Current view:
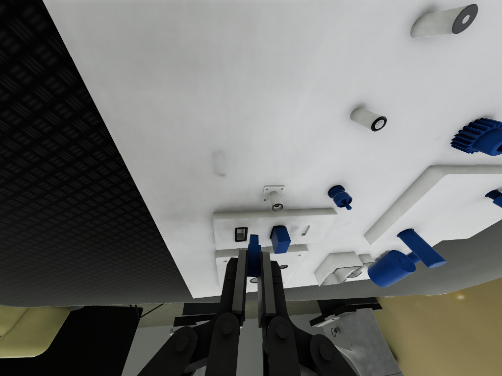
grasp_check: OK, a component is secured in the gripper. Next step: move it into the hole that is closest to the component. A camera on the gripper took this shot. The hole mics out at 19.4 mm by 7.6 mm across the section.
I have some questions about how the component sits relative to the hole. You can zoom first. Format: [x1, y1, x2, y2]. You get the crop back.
[170, 160, 300, 290]
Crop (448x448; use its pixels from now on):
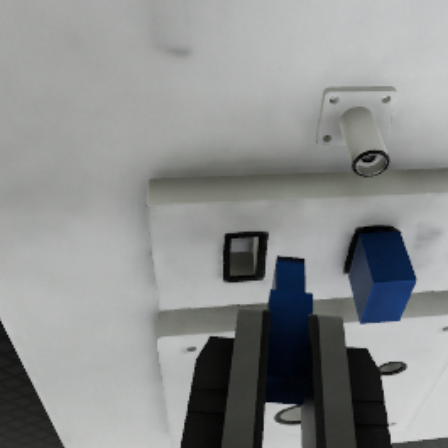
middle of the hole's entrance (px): (243, 258)
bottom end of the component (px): (286, 282)
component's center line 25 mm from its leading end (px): (284, 387)
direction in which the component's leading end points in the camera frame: [0.02, -0.55, 0.84]
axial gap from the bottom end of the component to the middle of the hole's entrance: 16.8 mm
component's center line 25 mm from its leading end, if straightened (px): (301, 393)
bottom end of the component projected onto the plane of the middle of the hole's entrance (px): (278, 224)

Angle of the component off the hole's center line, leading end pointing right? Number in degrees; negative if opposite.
8

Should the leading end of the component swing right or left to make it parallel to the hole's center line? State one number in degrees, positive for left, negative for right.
8

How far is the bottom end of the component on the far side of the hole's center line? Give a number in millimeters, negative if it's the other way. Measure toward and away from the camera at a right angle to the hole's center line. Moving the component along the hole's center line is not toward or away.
-13.5

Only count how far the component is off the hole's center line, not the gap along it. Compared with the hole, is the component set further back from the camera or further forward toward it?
Further forward

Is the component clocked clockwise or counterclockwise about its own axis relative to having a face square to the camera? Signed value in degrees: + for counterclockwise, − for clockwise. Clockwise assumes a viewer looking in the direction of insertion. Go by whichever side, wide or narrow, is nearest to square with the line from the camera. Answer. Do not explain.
-6

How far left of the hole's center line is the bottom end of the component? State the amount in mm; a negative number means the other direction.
-10.2

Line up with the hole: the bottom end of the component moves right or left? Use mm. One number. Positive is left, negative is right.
10.2

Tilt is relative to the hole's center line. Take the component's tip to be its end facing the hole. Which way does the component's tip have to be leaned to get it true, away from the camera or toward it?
Toward

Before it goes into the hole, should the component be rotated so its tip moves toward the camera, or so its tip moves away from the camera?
It should be rotated so its tip moves toward the camera.
